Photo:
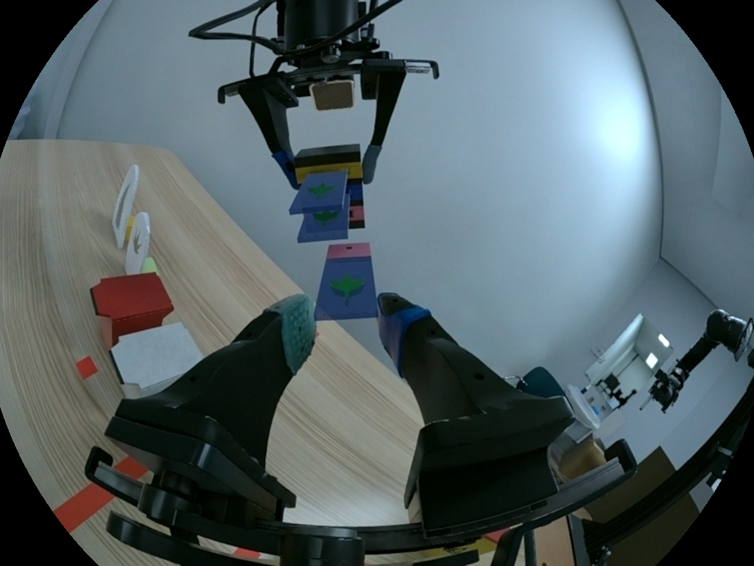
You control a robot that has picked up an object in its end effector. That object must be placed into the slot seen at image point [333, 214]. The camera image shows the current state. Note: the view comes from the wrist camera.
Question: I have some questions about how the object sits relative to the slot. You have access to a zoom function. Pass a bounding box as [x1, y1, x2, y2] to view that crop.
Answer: [280, 180, 490, 390]
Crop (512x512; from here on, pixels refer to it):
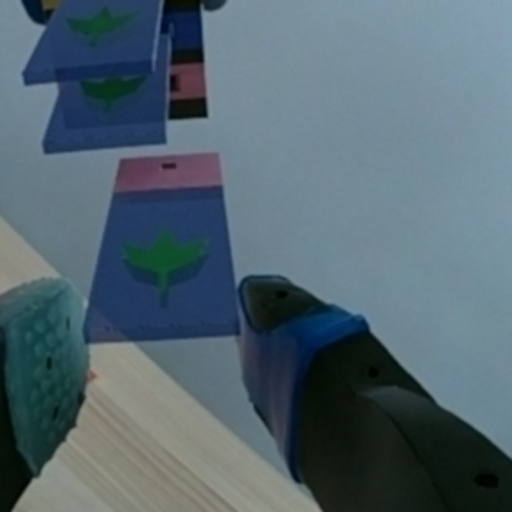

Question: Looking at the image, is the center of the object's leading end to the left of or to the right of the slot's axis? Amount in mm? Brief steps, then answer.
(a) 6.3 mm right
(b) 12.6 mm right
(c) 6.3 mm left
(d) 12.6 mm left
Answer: Leading end at [169, 160], slot at [131, 85]
Gap along the axis ≈ 29.6 mm
Pushed straight in, it lands at [172, 107]
Its miss has a component of 42.5 px right
Scale that way ≈ 3.38 px/mm
Offset = 42.5 / 3.38 = 12.6 mm
Final answer: b

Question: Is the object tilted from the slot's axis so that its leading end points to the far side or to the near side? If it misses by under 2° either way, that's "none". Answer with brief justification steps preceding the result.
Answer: Leading end at [169, 160]
50 mm back along its center line: [164, 254]
If it were straight, that would be at [165, 294]
The difference has a component of 36.0 px to the near side
At about 3.74 px/mm, that's 36.0 / 3.74 = 9.6 mm
Its back end leans asin(9.6 / 50) = 11° that way, so its leading end points to the far side
Final answer: far side

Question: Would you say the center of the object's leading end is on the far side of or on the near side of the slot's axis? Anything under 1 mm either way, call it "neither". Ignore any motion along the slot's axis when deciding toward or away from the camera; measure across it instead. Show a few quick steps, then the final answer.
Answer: Leading end at [169, 160], slot at [131, 85]
Gap along the axis ≈ 29.6 mm
Pushed straight in, it lands at [172, 107]
Its miss has a component of 18.1 px to the far side
Scale that way ≈ 3.0 px/mm
Offset = 18.1 / 3.0 = 6.0 mm
Final answer: far side

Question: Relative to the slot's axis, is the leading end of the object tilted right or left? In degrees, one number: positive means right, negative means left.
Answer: 1

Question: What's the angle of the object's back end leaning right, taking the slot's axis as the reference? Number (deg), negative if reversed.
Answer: -1

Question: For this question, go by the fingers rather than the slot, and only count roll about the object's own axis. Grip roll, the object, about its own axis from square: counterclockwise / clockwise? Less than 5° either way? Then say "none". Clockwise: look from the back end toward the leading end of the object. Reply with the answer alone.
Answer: none

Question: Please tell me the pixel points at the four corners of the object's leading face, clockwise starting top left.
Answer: [119, 157], [219, 151], [219, 163], [121, 169]

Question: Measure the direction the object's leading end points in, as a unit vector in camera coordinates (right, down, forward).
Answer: [-0.07, -0.49, 0.87]

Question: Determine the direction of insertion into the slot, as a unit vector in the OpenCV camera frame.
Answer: [-0.06, -0.65, 0.76]

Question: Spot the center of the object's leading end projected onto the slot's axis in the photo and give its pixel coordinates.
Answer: [123, 136]
